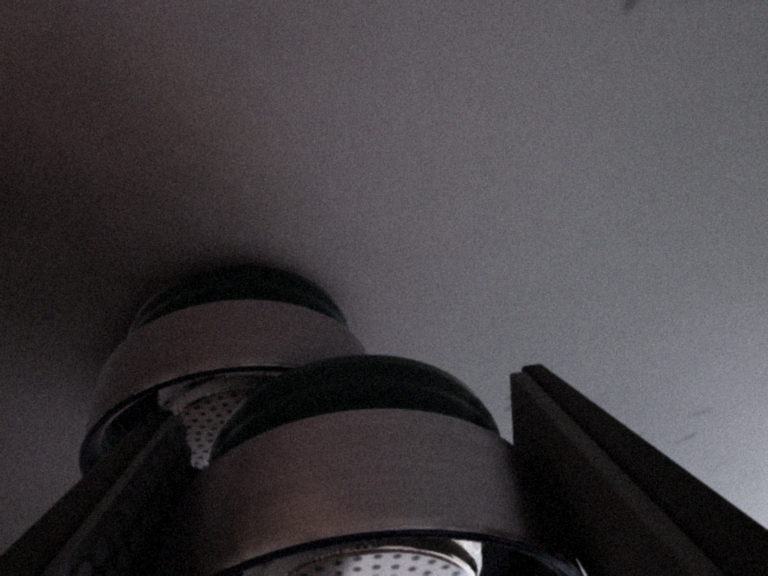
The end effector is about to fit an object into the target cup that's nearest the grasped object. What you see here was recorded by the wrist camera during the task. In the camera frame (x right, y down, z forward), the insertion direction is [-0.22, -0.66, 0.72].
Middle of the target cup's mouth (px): (246, 461)
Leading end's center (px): (358, 459)
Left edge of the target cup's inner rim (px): (94, 486)
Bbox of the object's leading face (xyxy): [216, 353, 492, 537]
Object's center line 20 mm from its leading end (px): (365, 551)
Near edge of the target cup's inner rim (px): (224, 374)
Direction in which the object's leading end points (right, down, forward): [-0.11, -0.53, 0.84]
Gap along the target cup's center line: 9.8 mm
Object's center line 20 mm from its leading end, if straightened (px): (377, 557)
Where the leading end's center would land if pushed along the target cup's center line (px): (351, 420)
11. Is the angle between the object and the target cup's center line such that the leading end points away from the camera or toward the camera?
Away
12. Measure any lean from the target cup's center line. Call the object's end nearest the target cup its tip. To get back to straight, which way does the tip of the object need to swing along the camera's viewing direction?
Toward the camera
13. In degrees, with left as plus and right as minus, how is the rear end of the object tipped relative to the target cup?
+7°
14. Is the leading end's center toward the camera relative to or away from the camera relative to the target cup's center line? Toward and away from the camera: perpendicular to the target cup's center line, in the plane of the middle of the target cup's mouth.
Toward
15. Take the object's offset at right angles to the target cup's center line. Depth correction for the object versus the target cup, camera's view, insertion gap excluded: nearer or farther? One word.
farther
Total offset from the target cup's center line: 26.7 mm
